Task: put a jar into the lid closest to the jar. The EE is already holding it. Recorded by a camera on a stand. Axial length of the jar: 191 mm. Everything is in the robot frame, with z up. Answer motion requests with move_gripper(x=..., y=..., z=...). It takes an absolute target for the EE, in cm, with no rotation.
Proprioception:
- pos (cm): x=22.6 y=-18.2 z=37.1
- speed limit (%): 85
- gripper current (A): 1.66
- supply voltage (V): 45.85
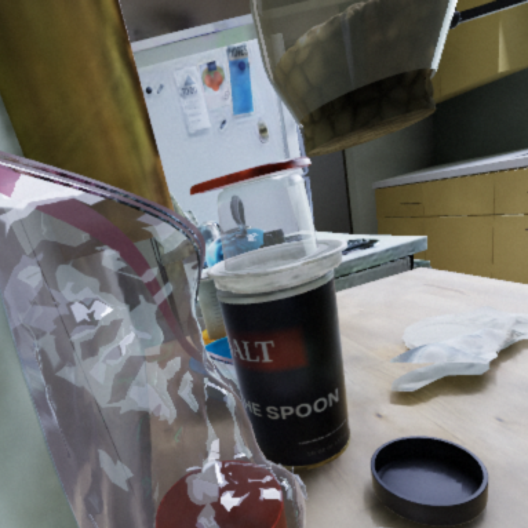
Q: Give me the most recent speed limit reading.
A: 85%

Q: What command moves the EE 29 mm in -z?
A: move_gripper(x=22.6, y=-18.2, z=34.2)
